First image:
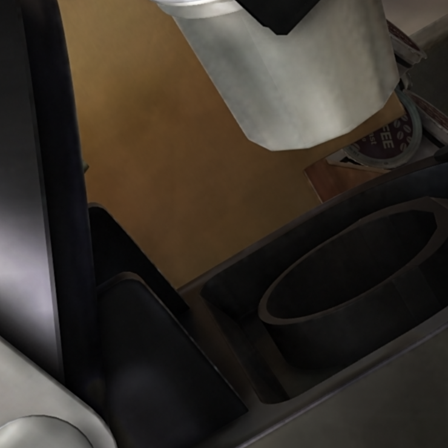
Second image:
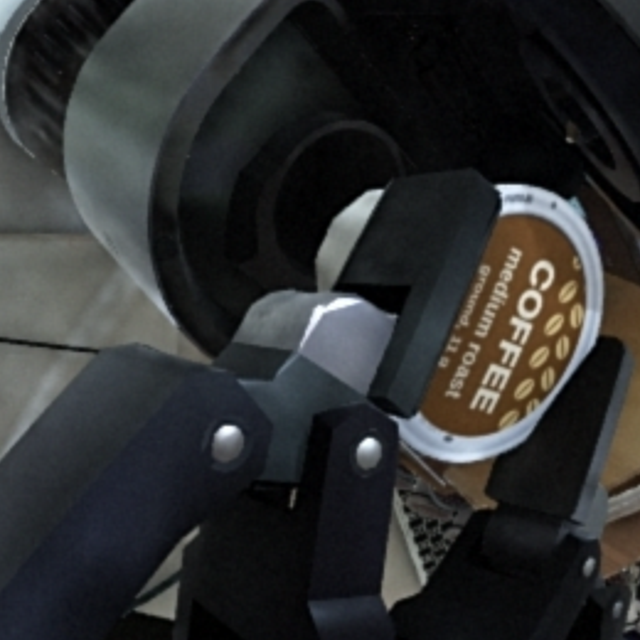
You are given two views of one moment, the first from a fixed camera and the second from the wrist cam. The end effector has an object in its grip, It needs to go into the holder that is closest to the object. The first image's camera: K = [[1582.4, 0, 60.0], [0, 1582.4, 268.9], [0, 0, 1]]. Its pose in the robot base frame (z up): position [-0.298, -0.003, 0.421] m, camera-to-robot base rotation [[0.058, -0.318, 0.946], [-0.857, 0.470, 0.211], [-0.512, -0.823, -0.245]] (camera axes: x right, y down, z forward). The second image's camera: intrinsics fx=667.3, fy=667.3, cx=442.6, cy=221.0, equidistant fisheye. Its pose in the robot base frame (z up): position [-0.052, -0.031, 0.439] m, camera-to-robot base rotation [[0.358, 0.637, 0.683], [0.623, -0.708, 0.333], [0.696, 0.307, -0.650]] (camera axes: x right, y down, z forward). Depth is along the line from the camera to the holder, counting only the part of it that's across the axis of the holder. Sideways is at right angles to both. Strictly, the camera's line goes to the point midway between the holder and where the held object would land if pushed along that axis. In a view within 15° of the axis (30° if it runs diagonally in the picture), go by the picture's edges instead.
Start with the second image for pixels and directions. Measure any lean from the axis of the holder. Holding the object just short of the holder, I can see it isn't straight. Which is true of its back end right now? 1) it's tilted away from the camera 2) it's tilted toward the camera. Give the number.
2
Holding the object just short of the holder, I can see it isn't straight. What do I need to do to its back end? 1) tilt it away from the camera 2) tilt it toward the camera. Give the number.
1
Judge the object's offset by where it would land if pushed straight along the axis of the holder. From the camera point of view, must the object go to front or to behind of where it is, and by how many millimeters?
To behind, 15 mm
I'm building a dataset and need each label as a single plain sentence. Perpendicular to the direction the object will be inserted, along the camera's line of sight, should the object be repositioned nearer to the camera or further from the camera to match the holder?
It should be repositioned further from the camera.
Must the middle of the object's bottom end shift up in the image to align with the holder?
yes
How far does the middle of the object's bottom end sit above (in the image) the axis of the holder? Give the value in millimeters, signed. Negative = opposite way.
-8
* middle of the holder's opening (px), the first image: [351, 264]
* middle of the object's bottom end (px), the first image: [322, 102]
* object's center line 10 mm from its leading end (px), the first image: [306, 66]
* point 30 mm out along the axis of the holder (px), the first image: [291, 159]
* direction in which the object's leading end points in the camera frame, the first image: [0.44, 0.76, 0.49]
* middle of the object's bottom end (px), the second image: [386, 266]
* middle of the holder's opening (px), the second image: [340, 205]
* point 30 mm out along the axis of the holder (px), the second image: [409, 239]
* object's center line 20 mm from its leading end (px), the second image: [431, 291]
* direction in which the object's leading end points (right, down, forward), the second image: [-0.53, -0.20, 0.82]
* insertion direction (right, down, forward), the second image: [-0.70, -0.31, 0.65]
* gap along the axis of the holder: 41 mm
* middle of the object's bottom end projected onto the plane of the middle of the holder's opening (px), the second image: [291, 213]
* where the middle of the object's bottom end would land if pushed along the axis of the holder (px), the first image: [406, 252]
